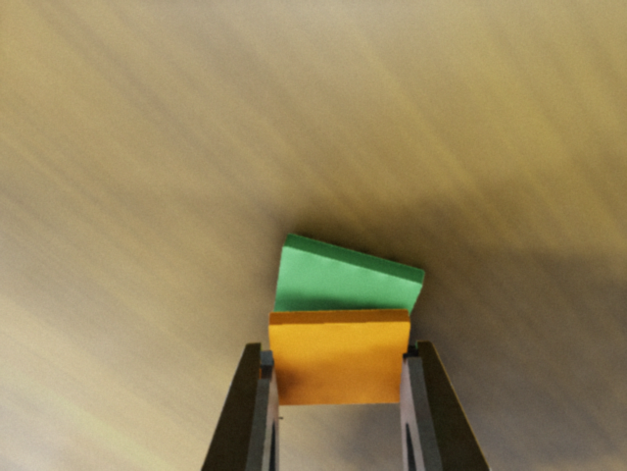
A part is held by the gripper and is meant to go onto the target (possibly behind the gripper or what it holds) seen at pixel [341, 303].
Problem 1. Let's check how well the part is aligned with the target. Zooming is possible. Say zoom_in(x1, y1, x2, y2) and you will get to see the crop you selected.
zoom_in(210, 190, 470, 450)
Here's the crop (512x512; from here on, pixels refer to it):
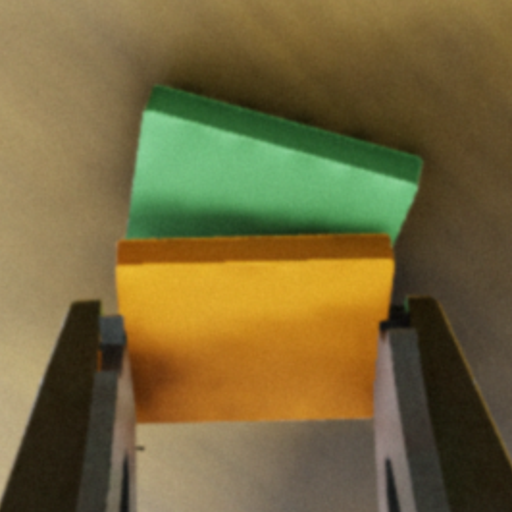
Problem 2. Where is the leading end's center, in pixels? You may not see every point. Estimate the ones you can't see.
(251, 319)
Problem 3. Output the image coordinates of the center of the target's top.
(259, 222)
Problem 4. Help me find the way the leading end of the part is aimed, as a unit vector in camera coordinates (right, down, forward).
[-0.02, -0.70, 0.72]
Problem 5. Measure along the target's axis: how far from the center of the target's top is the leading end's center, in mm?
6 mm
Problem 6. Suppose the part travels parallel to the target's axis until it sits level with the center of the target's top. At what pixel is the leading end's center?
(264, 269)
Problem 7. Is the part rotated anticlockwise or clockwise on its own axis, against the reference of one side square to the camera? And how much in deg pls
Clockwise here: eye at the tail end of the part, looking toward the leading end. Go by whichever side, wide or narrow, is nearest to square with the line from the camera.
Clockwise, 3°
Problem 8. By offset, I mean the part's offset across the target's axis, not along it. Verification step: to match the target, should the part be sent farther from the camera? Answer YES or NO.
NO
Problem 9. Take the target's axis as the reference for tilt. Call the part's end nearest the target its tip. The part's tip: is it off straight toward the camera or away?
Away, by 10°.
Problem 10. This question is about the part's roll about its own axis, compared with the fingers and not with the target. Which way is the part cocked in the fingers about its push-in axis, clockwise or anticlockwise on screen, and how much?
clockwise, 2°
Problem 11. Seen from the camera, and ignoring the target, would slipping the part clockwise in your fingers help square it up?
No
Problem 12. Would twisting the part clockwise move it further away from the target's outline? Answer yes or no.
No
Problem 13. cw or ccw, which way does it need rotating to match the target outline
cw
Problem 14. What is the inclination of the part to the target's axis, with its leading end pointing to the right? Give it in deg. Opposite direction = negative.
-14
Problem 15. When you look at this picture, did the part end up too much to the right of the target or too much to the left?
right
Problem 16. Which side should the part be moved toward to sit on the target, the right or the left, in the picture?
left
